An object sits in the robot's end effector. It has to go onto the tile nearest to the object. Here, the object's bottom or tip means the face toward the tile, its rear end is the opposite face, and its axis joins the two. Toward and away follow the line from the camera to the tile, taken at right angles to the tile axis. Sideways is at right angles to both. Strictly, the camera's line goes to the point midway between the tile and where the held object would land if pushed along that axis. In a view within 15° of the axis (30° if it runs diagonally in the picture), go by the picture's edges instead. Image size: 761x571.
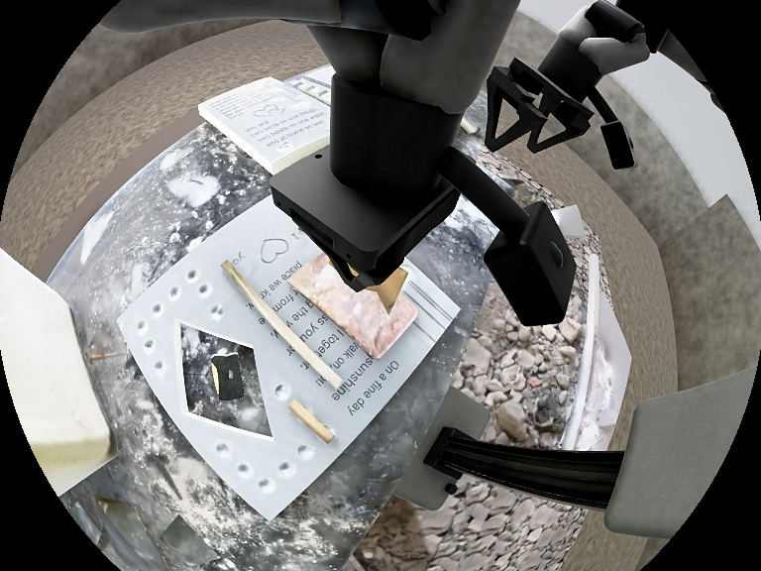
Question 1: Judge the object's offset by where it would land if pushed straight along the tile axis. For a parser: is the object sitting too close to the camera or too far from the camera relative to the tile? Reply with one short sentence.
It is too far from the camera.
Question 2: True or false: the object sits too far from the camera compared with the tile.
True
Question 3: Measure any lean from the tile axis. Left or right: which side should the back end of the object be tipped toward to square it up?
Right
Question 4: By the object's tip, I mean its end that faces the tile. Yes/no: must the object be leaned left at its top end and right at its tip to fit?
no
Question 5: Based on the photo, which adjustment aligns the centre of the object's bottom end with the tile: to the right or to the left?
Left
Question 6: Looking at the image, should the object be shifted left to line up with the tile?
Yes
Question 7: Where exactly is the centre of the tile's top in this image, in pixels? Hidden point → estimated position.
(354, 295)
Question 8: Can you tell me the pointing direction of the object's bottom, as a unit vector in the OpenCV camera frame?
[-0.16, 0.48, 0.86]
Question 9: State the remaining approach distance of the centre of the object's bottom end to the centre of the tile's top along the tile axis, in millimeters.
39.3 mm
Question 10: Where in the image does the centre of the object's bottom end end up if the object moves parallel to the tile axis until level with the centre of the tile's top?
(362, 288)
